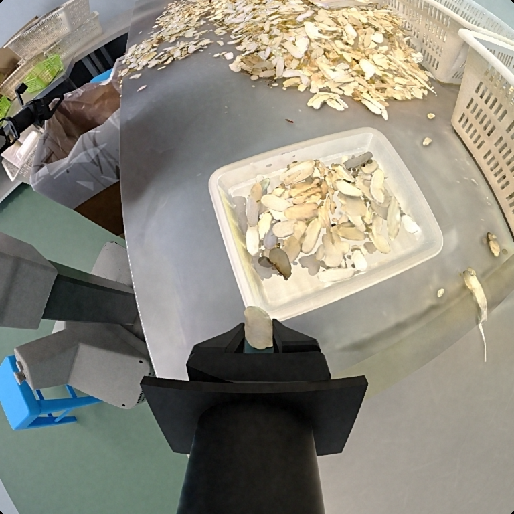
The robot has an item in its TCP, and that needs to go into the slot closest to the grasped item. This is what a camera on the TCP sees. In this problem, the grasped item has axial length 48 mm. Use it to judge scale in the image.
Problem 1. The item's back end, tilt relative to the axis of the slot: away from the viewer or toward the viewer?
toward

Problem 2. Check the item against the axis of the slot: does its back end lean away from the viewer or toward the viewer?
toward

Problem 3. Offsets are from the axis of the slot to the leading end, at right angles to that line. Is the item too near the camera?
Yes

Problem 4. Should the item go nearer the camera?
No

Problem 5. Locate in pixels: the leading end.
(262, 348)

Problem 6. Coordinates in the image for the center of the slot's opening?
(268, 346)

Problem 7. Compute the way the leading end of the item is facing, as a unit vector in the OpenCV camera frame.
[0.15, 0.89, 0.43]

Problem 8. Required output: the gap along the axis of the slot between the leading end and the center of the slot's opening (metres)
0.0009 m

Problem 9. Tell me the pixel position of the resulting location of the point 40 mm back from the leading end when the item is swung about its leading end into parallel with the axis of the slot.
(254, 308)

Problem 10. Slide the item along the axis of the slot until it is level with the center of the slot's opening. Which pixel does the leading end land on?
(262, 349)

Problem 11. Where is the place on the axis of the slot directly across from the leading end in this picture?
(268, 346)

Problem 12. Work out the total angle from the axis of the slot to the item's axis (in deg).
12°
